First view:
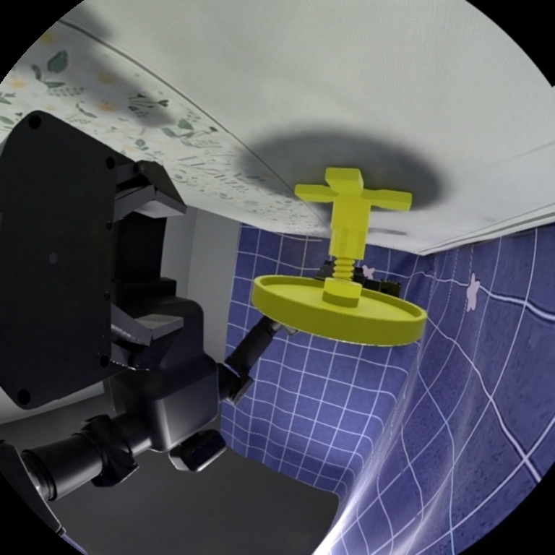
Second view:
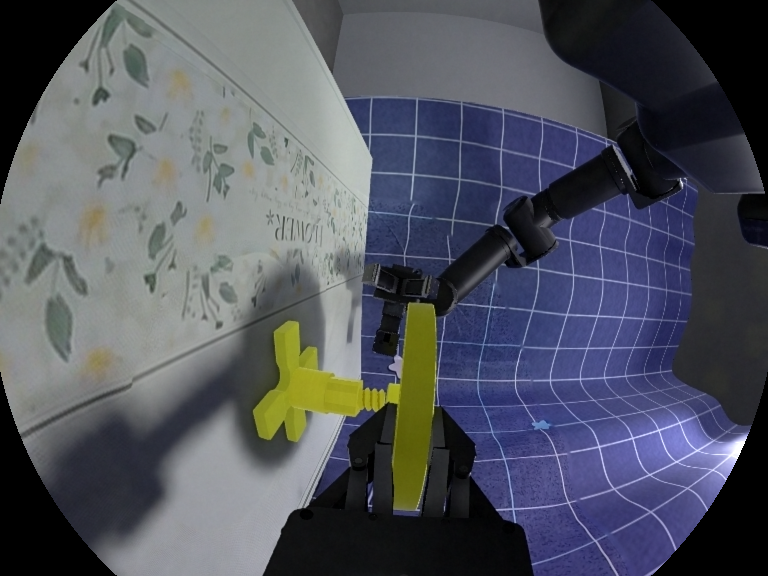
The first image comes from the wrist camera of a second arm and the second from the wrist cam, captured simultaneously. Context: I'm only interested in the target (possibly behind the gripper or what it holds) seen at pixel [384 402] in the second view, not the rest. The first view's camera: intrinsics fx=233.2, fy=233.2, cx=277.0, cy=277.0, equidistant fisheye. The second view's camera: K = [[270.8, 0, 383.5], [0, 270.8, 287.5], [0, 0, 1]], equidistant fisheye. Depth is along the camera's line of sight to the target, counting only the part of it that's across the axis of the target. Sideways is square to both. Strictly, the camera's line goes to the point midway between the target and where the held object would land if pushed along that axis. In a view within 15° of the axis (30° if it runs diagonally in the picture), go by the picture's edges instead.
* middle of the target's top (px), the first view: (342, 278)
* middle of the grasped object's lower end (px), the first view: (344, 281)
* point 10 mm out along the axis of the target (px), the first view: (341, 287)
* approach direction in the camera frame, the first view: [0.14, -0.98, -0.10]
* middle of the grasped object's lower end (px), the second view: (386, 404)
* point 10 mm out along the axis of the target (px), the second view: (394, 403)
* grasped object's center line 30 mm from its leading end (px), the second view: (419, 407)
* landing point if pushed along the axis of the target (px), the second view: (383, 404)
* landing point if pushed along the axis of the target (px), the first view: (344, 278)
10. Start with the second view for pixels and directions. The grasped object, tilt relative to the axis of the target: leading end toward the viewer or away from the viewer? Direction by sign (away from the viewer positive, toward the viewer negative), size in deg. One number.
+1.7
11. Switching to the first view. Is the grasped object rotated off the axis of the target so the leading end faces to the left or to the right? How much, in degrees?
right, 1.5°
